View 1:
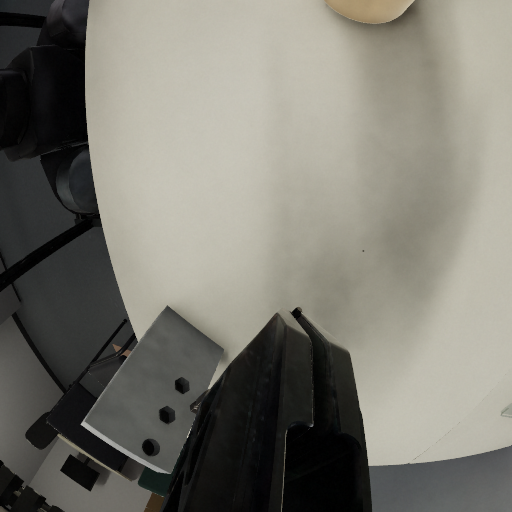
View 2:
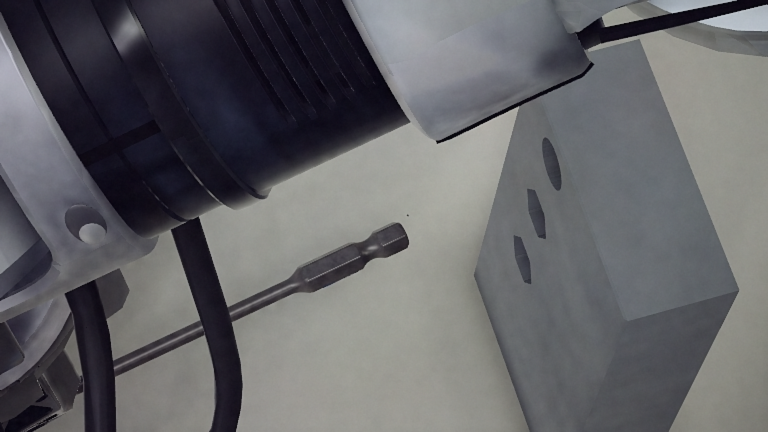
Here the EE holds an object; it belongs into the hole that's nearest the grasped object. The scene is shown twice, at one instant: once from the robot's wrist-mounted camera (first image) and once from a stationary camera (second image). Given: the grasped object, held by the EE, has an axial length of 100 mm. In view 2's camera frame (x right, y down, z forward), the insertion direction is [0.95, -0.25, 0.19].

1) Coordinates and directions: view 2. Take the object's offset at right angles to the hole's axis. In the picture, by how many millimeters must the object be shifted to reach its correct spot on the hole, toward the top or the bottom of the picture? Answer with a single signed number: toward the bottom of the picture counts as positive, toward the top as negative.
+3.5 mm
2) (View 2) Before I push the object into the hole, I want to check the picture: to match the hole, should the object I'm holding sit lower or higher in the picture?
lower
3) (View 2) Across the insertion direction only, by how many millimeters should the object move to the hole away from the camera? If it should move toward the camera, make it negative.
-3.6 mm
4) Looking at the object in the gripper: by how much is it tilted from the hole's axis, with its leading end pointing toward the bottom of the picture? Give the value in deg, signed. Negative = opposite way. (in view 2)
-10.0
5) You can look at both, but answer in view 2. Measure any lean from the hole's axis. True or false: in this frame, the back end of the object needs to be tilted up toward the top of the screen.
True
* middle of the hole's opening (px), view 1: (167, 415)
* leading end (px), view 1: (194, 408)
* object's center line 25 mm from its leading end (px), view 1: (210, 394)
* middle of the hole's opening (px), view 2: (536, 213)
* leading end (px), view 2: (403, 233)
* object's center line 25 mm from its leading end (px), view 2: (305, 279)
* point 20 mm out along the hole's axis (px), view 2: (453, 235)
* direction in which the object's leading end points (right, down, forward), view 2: [0.89, -0.41, 0.21]
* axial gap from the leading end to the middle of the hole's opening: 30.2 mm
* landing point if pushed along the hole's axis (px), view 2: (528, 200)
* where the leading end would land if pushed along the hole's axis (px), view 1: (174, 416)
